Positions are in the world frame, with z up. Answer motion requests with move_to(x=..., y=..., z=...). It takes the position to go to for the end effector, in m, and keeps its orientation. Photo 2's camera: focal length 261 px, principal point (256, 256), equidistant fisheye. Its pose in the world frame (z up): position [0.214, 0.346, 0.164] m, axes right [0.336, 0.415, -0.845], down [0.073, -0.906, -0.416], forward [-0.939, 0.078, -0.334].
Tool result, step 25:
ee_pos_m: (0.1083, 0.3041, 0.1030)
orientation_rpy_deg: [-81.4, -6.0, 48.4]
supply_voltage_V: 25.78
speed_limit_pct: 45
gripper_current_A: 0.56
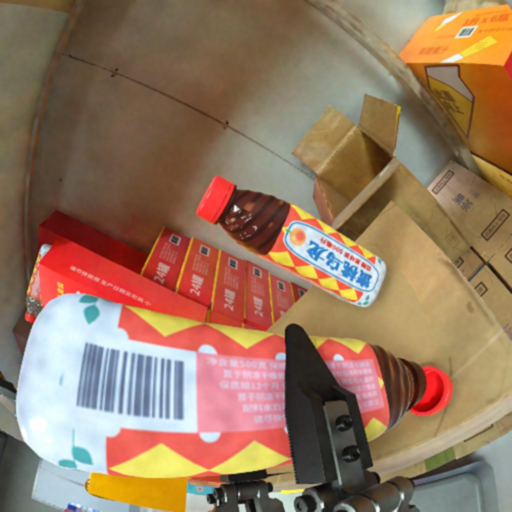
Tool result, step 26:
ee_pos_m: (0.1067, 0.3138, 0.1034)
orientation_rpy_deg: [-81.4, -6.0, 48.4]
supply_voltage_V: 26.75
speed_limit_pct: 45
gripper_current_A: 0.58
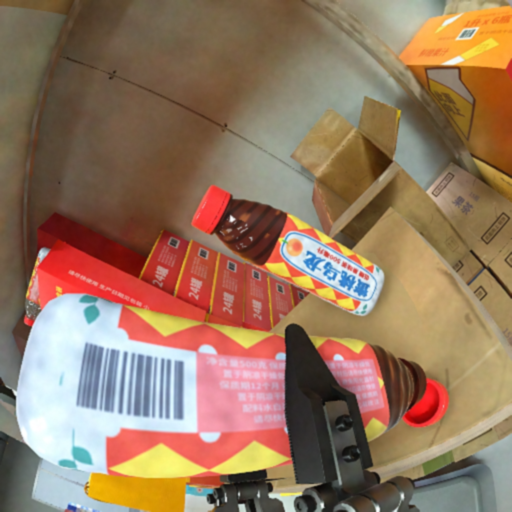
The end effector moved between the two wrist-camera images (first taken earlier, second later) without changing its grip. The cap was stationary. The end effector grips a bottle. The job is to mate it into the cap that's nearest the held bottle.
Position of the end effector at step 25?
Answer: (0.1083, 0.3041, 0.1030)
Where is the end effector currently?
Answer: (0.1067, 0.3138, 0.1034)
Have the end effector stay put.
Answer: move_to(x=0.1067, y=0.3138, z=0.1034)
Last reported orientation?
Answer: [-81.4, -6.0, 48.4]
